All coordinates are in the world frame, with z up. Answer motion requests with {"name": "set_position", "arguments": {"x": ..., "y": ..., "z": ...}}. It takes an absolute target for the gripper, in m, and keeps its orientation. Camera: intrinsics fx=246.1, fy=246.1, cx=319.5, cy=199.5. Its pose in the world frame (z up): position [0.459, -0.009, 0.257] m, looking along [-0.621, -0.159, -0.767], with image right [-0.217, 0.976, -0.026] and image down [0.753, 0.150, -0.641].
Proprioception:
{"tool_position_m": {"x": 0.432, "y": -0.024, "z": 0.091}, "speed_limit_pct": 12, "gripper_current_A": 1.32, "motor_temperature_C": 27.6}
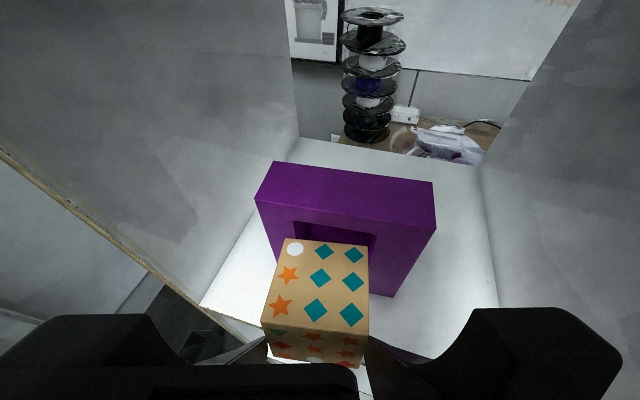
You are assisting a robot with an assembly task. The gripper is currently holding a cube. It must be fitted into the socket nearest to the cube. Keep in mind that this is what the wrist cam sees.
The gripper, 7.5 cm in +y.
{"name": "set_position", "arguments": {"x": 0.432, "y": 0.051, "z": 0.091}}
